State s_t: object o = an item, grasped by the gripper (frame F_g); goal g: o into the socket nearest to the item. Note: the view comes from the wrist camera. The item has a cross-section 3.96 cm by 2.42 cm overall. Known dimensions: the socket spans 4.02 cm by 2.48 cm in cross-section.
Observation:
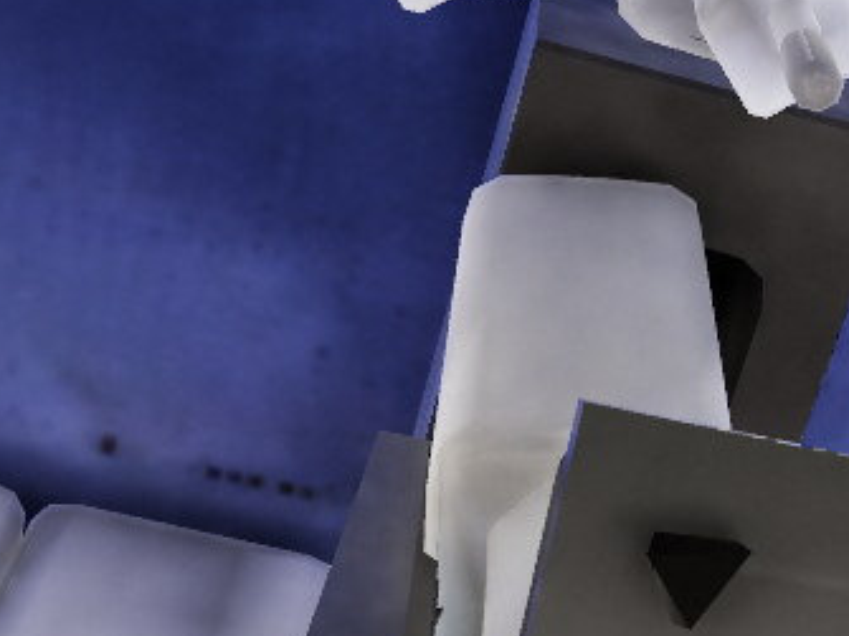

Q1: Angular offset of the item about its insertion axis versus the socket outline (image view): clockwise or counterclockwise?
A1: counterclockwise

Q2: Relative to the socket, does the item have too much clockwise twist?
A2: No.

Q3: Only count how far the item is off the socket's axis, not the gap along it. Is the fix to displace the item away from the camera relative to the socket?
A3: Yes

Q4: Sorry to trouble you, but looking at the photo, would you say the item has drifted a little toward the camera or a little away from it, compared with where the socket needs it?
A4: toward

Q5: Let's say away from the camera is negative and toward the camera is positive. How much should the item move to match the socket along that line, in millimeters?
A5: -8 mm

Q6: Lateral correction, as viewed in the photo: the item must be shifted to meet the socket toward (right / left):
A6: Right
